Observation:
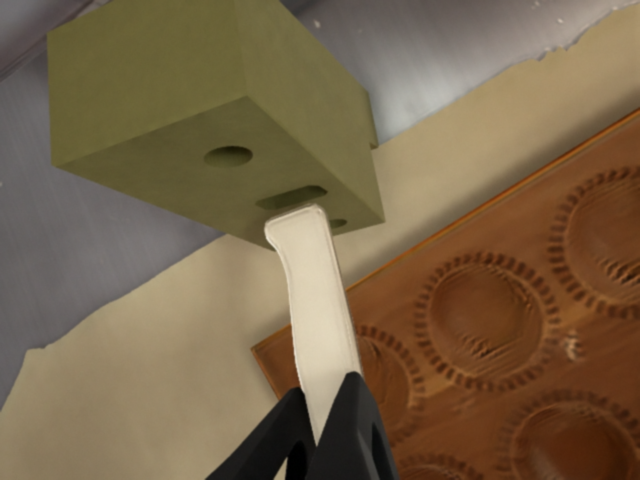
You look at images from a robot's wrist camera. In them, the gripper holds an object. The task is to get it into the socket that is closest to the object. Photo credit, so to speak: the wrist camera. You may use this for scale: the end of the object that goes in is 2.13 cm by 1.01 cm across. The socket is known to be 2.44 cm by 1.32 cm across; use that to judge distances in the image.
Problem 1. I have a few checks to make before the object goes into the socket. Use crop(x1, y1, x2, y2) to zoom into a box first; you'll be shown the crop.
crop(90, 110, 420, 440)
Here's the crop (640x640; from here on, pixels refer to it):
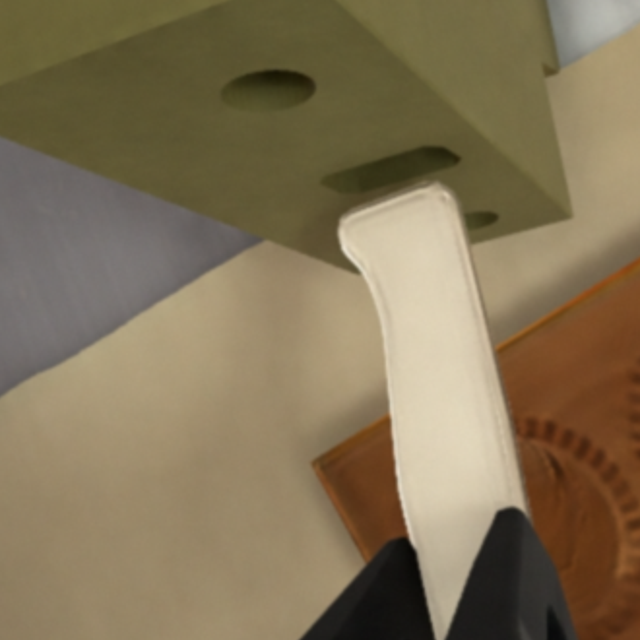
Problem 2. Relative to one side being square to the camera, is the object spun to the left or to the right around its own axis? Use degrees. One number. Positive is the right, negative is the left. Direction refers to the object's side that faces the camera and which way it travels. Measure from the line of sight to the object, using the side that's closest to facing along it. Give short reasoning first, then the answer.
Across its leading end, its midline runs from (347, 218) to (446, 181)
Square to the camera, that would run from (341, 211) to (451, 189)
So it's rolled about 21° to the left
Answer: -21
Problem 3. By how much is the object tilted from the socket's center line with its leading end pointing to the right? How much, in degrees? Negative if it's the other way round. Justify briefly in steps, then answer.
Leading end at (396, 200)
50 mm back along its center line: (453, 485)
If it were straight, that would be at (443, 490)
The difference has a component of 10.4 px to the right
At about 6.29 px/mm, that's 10.4 / 6.29 = 1.7 mm
Its rear end leans asin(1.7 / 50) = 2° that way, so its leading end points to the left
Answer: -2
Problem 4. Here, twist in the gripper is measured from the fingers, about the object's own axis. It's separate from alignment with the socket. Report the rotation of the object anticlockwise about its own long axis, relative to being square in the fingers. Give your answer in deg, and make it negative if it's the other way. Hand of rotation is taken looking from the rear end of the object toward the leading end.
-1
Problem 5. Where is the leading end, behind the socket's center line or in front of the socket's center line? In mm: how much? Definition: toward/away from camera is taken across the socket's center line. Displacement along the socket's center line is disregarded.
0.1 mm in front
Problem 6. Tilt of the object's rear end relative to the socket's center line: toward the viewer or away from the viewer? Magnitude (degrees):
6° toward
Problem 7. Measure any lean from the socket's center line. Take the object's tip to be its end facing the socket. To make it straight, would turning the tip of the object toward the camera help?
Yes
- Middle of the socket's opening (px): (390, 171)
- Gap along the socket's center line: 5.5 mm
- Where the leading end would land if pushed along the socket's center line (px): (391, 170)
